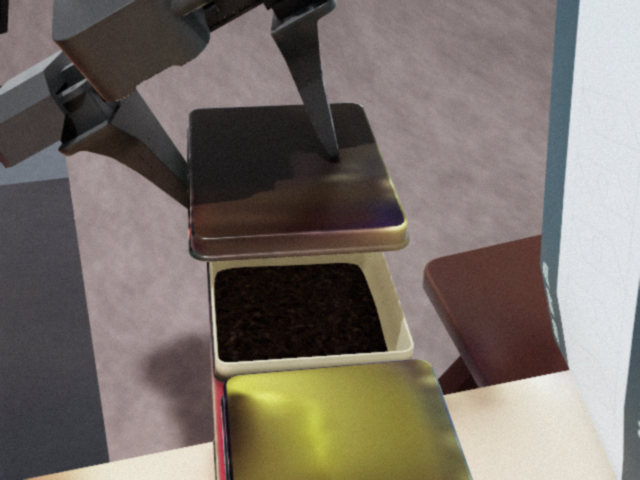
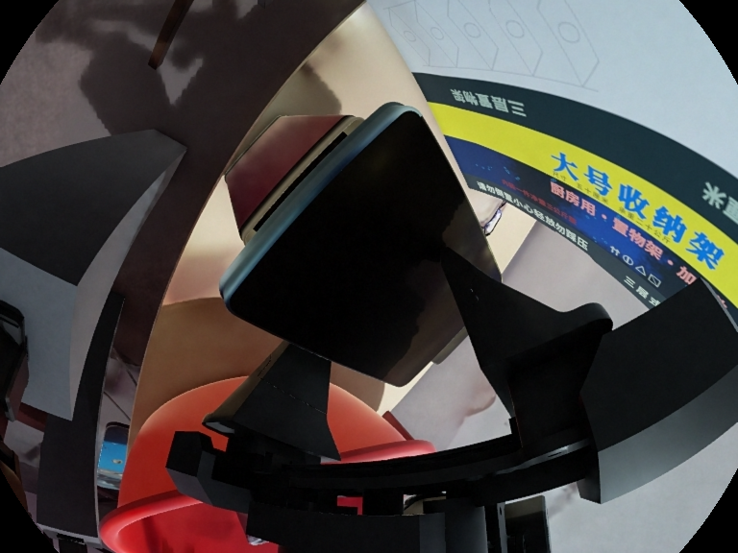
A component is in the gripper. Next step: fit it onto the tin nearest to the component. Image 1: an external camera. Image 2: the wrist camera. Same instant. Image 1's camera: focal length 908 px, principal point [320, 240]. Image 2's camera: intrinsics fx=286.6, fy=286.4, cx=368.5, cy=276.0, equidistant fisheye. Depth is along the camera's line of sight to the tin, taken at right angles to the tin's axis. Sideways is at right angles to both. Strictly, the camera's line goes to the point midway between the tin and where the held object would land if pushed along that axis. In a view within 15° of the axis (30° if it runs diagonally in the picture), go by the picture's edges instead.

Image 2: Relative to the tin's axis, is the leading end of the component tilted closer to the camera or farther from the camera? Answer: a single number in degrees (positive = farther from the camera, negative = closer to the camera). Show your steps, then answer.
If it were straight, the component would be seen about 48° from end-on
It's seen about 47° from end-on
Its rear end leans 48 - 47 = 1° closer to the camera, so its leading end points farther from the camera
Answer: 1

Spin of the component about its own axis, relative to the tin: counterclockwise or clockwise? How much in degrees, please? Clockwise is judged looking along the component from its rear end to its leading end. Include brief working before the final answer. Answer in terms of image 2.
Across its leading end, its midline runs from [326, 351] to [462, 206]
Matched to the tin, that would run from [327, 351] to [462, 205]
So it's rolled about 0°
Answer: 0°

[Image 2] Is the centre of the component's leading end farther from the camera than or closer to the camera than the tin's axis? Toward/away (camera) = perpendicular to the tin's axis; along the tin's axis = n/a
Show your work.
Image 2: leading end at [395, 278], tin at [367, 241]
Image 1: leading end at [287, 181], tin at [301, 275]
Let g be the gap along the axis, d the offset away from image 2's camera, and s the offset downward in image 2
s ≈ 5.5 mm
In image 2 it looks 20.7 mm out along the axis: 0.62 g + 0.78 d - 0.02 s = 20.7
In image 1 it looks 44.4 mm out along the axis: 0.8 g - 0.59 d - 0.11 s = 44.4
Solving: g = 47.9 mm, d = -11.4 mm
Answer: Closer
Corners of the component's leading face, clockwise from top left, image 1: [186, 126], [363, 118], [413, 251], [188, 264]
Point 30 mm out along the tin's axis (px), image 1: [302, 225]
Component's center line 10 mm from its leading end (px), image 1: [287, 163]
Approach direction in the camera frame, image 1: [-0.03, 0.82, 0.57]
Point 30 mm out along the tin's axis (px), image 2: [394, 263]
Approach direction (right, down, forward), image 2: [-0.49, -0.48, 0.73]
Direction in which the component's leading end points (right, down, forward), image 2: [-0.47, -0.49, 0.74]
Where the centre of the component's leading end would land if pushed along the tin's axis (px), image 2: [349, 238]
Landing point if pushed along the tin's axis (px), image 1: [286, 263]
